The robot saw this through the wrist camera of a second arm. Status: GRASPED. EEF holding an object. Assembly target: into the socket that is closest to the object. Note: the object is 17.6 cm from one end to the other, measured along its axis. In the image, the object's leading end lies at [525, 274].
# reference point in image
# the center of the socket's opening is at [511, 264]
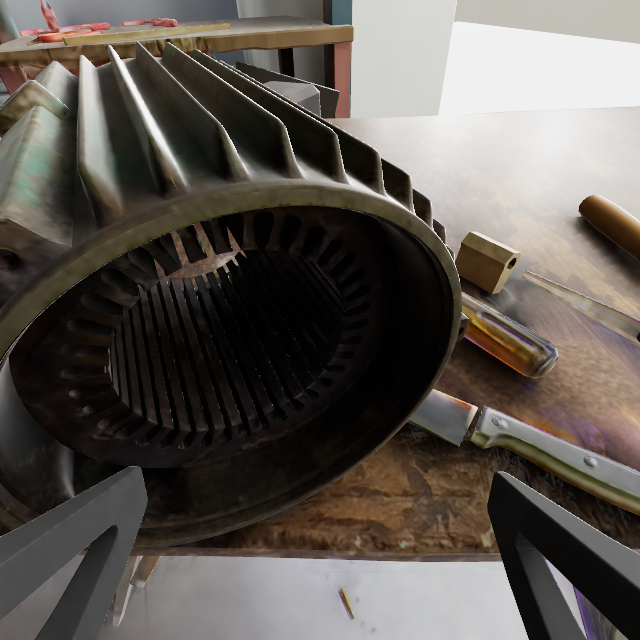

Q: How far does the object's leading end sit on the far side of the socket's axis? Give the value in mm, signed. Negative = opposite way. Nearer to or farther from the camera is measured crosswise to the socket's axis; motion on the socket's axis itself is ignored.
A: -9.1

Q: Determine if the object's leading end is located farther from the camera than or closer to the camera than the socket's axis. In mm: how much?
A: 9.1 mm closer

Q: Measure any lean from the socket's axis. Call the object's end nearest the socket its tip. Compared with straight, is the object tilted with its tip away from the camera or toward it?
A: It's tilted with its tip away from the camera.

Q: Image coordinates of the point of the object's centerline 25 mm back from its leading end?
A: [553, 288]

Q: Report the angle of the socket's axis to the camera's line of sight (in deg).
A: 68

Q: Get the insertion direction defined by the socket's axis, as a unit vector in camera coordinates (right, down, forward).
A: [-0.56, -0.54, 0.63]

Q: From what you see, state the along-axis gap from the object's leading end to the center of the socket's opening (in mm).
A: 16.9

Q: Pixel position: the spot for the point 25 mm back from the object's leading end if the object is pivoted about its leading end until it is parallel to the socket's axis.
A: [556, 290]

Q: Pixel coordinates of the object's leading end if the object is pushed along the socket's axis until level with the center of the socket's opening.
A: [506, 264]

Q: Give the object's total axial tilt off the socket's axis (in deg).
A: 13
